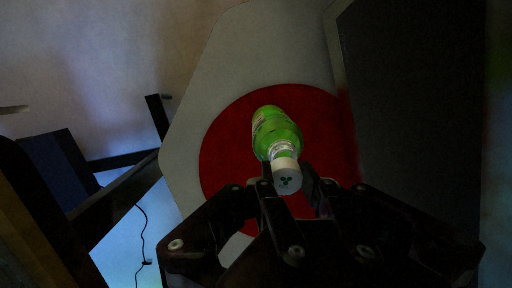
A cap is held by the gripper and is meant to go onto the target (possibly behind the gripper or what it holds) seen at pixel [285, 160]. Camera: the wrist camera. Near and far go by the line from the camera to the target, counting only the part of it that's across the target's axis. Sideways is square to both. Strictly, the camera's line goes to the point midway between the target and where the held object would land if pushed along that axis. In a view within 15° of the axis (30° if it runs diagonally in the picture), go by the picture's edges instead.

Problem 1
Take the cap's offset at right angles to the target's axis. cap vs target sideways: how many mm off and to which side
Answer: 5 mm, left
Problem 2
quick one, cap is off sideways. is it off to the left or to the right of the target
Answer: to the left
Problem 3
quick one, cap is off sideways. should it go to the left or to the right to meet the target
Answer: to the right
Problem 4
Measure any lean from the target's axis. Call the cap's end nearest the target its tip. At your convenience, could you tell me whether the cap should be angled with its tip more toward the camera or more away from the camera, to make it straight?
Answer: Away
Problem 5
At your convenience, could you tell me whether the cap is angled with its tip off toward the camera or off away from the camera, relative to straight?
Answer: Toward
